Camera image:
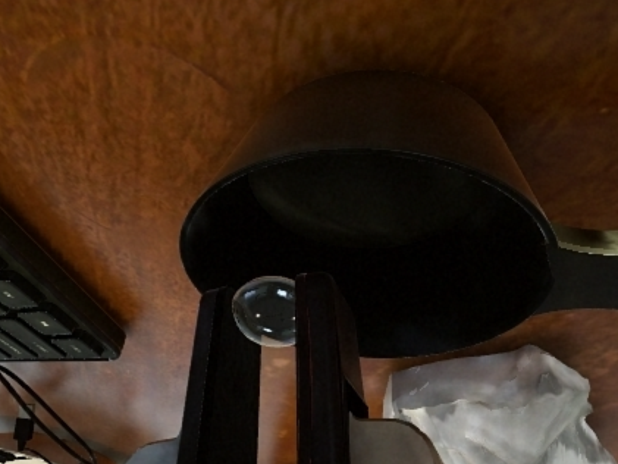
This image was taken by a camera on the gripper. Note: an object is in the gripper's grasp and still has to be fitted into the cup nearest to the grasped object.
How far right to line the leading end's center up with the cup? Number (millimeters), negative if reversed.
14.5

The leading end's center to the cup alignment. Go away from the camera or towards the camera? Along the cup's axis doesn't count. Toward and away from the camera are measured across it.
Away

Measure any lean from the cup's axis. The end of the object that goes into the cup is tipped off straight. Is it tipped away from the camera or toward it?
away

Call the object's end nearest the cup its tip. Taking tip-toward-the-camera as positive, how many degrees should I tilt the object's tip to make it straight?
10 degrees

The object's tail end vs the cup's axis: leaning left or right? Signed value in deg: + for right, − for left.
6

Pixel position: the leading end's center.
(276, 298)

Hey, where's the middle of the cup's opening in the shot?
(347, 279)

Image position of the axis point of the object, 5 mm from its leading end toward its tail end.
(273, 317)

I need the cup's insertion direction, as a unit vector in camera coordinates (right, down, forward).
[0.20, -0.72, 0.66]

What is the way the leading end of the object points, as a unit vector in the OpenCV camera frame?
[0.09, -0.62, 0.78]

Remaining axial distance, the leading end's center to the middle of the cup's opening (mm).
11.2 mm

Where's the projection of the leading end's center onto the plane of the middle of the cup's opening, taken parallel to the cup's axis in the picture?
(287, 257)

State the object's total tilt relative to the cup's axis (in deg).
11°
